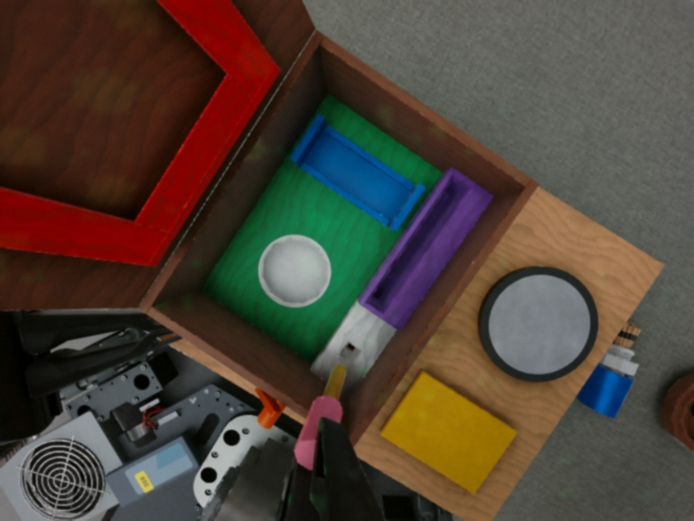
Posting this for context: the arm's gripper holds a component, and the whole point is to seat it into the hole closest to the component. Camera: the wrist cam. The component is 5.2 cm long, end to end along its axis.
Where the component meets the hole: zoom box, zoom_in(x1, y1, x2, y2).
zoom_in(300, 320, 400, 420)
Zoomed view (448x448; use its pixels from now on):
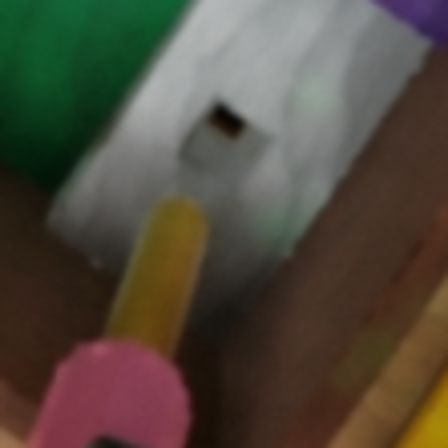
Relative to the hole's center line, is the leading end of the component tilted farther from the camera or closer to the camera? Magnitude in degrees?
11° closer
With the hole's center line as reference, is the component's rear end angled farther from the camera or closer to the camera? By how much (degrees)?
11° farther
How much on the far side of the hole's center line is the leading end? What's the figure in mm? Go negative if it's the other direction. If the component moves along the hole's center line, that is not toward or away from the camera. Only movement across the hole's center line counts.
-1
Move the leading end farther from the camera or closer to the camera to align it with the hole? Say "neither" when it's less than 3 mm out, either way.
neither
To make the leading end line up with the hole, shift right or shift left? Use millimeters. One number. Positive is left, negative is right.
-5
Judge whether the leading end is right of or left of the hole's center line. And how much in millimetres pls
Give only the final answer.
5 mm left
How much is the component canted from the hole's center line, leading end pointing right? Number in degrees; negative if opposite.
8
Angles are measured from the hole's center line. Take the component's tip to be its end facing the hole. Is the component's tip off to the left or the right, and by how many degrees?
The right, 8°
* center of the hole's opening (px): (227,146)
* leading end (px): (182,210)
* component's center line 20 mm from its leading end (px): (143,330)
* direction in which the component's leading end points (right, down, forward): [0.16, -0.24, 0.96]
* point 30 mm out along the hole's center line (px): (226,249)
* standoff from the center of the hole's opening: 22 mm
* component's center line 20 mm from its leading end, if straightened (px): (175,294)
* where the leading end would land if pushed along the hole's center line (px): (188,139)
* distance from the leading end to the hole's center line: 5 mm
